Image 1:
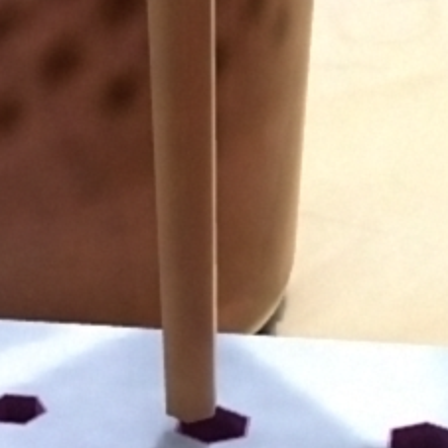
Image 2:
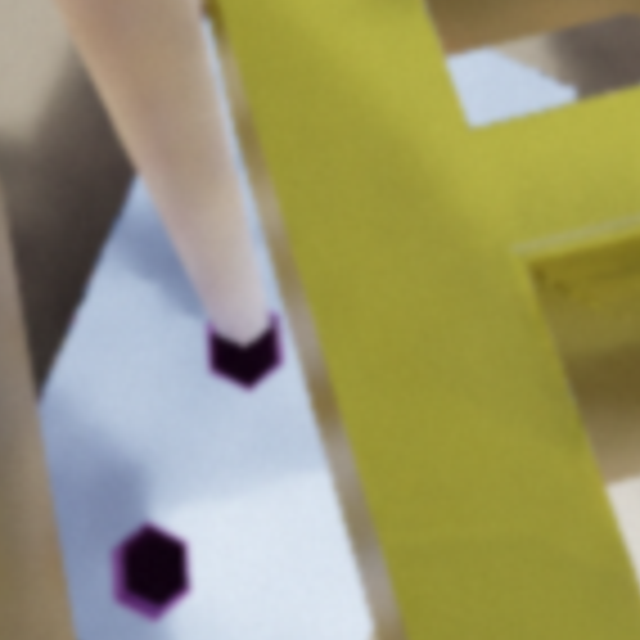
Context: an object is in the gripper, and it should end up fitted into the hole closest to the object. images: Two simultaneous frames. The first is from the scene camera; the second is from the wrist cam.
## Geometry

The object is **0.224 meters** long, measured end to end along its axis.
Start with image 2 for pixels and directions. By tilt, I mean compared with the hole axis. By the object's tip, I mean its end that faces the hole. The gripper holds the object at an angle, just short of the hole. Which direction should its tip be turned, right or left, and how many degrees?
Left, 3 degrees
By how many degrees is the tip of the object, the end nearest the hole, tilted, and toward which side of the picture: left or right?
3° to the right
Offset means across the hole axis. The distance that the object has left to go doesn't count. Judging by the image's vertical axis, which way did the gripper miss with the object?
Up
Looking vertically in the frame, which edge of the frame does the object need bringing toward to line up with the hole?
The bottom edge
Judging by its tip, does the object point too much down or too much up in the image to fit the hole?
down
